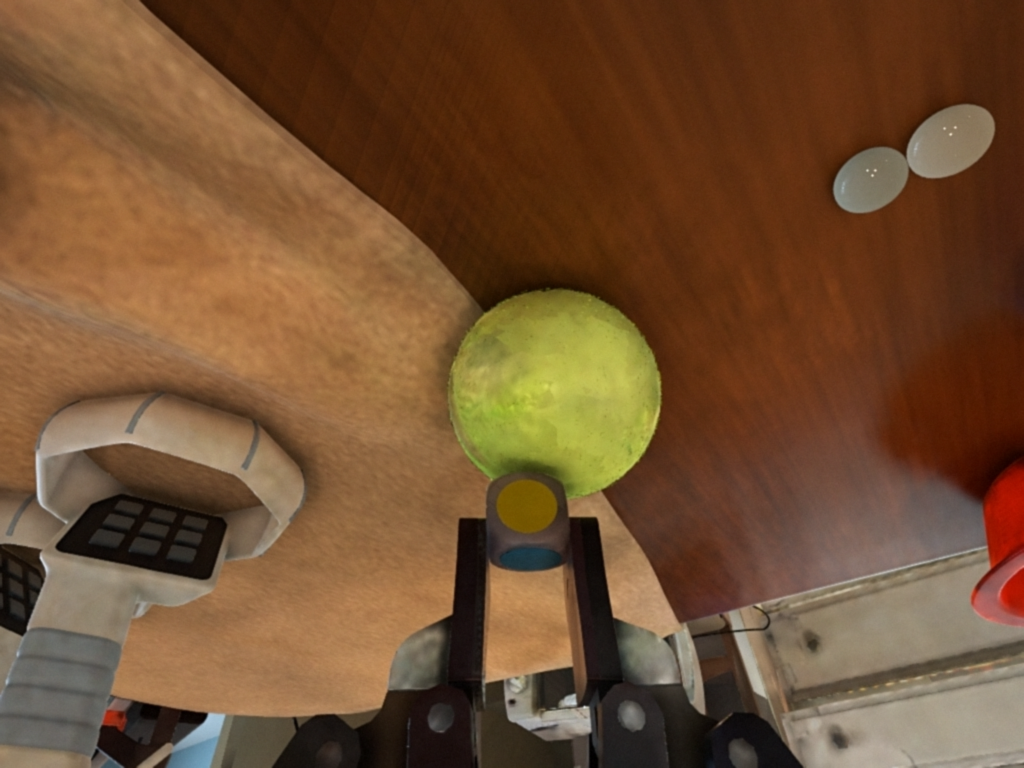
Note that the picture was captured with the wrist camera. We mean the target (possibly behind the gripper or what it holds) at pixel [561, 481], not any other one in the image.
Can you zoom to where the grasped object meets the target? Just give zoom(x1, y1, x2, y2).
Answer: zoom(390, 380, 620, 610)
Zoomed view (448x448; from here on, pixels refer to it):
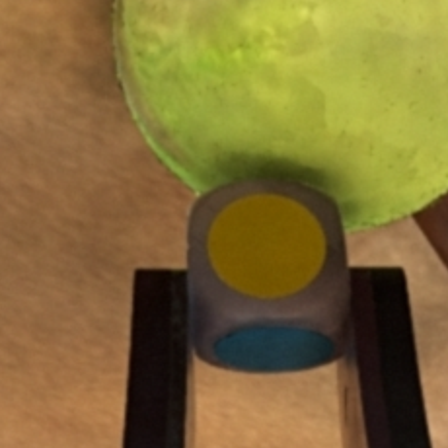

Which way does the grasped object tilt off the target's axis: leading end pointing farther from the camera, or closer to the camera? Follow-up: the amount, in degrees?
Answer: 5 degrees closer

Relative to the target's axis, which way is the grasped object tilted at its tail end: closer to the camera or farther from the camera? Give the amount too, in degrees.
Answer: 5 degrees farther

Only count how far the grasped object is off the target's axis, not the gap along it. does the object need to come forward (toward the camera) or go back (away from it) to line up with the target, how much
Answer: back, 2.0 mm

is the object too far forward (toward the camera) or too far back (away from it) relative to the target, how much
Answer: too far forward, 2.0 mm

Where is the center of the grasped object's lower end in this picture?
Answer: [263, 211]

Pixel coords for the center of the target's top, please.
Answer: [333, 198]

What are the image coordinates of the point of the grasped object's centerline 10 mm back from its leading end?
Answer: [265, 280]

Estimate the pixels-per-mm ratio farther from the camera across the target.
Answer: 4.1

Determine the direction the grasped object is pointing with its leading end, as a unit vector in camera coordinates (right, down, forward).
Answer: [-0.02, -0.77, 0.63]

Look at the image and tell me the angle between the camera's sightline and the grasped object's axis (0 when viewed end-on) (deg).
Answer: 61

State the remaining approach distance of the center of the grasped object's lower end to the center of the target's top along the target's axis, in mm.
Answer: 2.7 mm

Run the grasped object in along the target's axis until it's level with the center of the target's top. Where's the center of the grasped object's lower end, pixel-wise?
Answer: [262, 195]

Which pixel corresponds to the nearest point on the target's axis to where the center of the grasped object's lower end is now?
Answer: [335, 215]

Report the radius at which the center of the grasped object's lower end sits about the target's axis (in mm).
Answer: 10.0
